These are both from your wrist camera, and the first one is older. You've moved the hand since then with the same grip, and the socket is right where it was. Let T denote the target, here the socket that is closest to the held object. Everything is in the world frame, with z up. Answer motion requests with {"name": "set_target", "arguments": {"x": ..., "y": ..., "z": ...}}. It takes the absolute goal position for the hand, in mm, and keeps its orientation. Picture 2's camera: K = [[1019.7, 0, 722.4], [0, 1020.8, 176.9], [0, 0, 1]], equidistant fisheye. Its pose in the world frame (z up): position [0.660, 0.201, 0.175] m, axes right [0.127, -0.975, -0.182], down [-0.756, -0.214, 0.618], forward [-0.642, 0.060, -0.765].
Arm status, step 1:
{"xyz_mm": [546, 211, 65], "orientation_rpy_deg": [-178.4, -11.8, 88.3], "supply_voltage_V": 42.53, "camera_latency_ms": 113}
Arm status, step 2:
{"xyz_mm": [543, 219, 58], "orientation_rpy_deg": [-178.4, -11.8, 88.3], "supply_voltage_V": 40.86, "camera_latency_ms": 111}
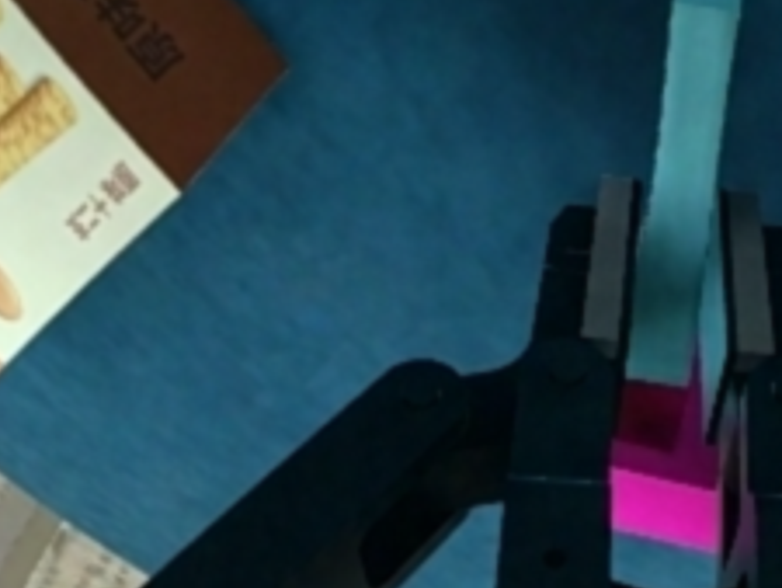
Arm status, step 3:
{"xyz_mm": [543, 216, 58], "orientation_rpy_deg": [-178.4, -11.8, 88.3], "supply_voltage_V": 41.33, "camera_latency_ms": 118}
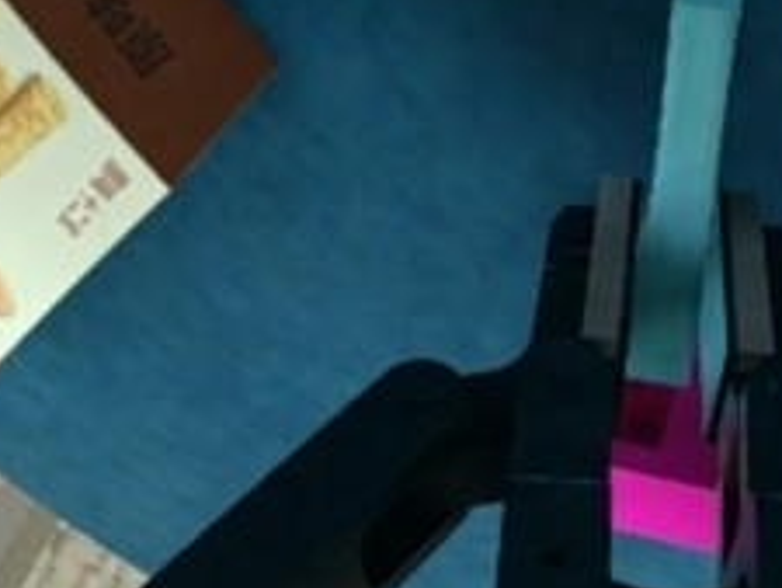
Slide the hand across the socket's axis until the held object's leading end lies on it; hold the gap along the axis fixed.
{"name": "set_target", "arguments": {"x": 543, "y": 220, "z": 49}}
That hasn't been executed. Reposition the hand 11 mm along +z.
{"name": "set_target", "arguments": {"x": 543, "y": 216, "z": 69}}
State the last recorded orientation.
[-178.4, -11.8, 88.3]
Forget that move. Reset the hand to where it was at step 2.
{"name": "set_target", "arguments": {"x": 543, "y": 219, "z": 58}}
